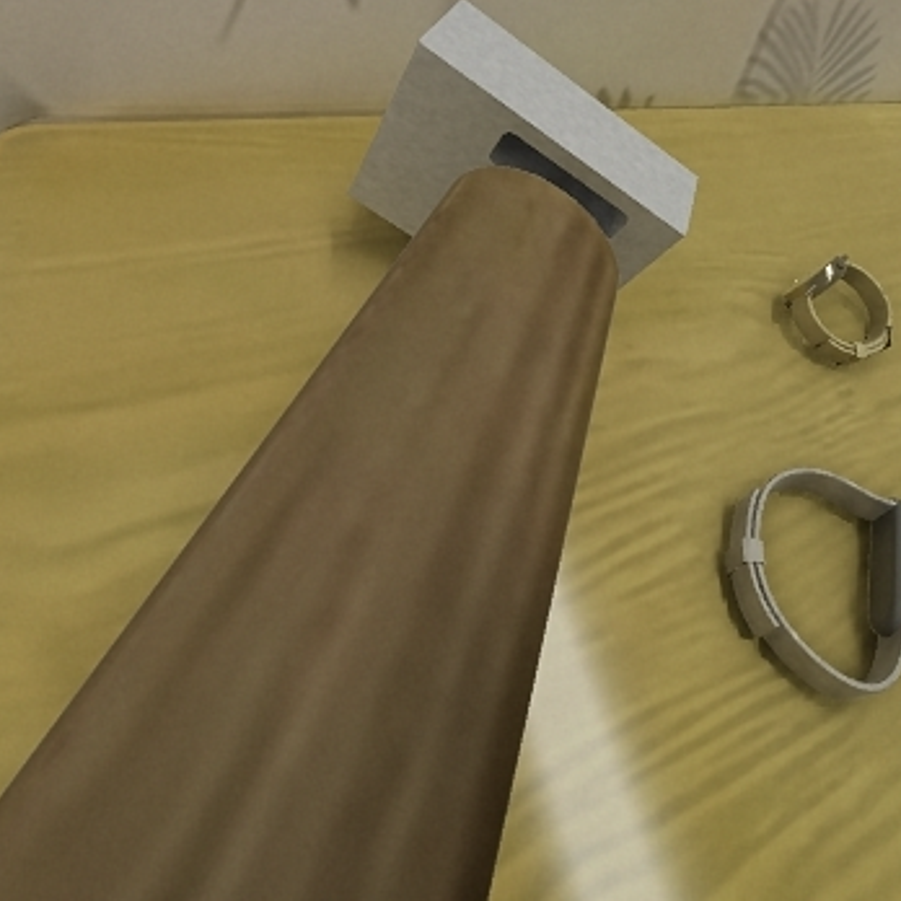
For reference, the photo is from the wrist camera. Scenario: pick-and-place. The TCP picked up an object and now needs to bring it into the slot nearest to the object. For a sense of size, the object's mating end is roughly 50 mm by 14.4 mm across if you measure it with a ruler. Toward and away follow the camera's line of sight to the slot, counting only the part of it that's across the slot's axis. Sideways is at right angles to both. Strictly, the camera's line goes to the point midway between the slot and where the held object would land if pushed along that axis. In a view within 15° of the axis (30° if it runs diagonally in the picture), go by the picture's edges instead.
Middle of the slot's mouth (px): [559, 188]
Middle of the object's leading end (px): [549, 203]
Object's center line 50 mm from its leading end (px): [501, 311]
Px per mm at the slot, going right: 3.0
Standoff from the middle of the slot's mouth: 26 mm
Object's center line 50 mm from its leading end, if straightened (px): [488, 330]
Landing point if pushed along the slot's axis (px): [573, 154]
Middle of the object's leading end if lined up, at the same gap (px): [535, 238]
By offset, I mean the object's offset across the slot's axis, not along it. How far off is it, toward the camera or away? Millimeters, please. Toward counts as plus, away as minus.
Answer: +15 mm
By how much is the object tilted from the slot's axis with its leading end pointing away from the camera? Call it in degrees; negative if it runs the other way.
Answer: 8.8
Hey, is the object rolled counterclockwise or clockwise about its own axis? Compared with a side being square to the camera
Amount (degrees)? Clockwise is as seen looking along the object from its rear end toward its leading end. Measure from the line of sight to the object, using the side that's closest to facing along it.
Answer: Clockwise, 11.5 deg
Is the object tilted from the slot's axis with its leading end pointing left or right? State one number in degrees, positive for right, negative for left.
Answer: -0.8
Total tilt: 8.8 deg
